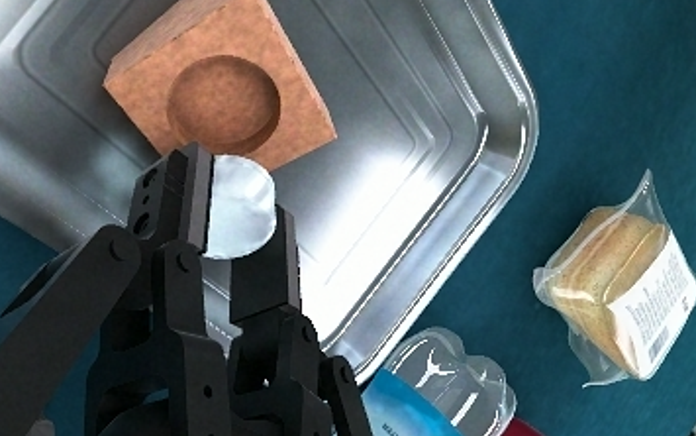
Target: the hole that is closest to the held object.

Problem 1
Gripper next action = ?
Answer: Swing the held object's rear end 9 deg towards the camera, pivoting on its leading end. Shift the held object 21.4 mm towards the camera. Then slide it straight in.

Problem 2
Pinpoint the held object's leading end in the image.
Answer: (224, 190)

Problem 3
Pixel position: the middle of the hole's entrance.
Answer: (223, 110)

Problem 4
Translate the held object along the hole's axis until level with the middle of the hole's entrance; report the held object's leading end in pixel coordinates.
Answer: (223, 166)

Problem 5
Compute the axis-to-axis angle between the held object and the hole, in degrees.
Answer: 9

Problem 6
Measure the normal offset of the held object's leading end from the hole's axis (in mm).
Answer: 21.4
